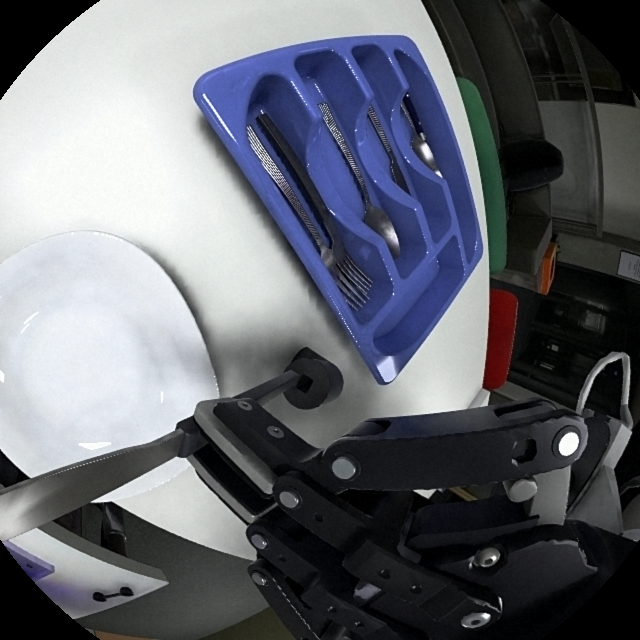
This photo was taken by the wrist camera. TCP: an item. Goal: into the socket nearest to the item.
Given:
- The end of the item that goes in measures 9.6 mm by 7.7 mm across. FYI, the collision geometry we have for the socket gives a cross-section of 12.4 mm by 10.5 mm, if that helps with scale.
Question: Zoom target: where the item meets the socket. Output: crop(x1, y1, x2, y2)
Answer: crop(250, 340, 350, 440)
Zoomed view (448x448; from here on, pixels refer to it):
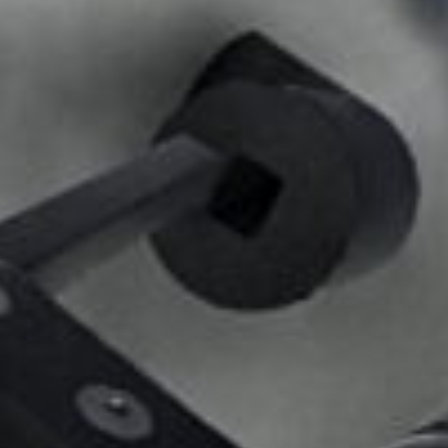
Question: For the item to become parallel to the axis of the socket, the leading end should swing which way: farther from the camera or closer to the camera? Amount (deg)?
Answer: closer, 3.4°
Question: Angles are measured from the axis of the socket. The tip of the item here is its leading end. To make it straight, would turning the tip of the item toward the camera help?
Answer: Yes
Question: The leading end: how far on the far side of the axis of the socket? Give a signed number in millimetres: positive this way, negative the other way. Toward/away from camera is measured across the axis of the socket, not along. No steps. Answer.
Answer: 1.5
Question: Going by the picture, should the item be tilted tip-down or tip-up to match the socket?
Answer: tip-down
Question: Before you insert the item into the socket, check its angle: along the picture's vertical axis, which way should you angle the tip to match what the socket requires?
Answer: Down
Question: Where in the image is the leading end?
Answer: [191, 167]
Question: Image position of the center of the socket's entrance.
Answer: [244, 196]
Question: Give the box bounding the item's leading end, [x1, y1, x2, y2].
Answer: [158, 131, 223, 202]
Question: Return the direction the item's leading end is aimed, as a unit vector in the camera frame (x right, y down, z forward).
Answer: [0.23, 0.01, 0.97]
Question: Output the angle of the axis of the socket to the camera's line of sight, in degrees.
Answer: 20.8°
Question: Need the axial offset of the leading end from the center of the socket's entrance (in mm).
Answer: 18.9 mm
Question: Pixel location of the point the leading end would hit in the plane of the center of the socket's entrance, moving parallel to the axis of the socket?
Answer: [235, 166]
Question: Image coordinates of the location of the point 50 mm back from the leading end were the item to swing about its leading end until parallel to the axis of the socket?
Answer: [22, 167]
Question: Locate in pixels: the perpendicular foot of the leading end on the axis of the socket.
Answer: [201, 200]
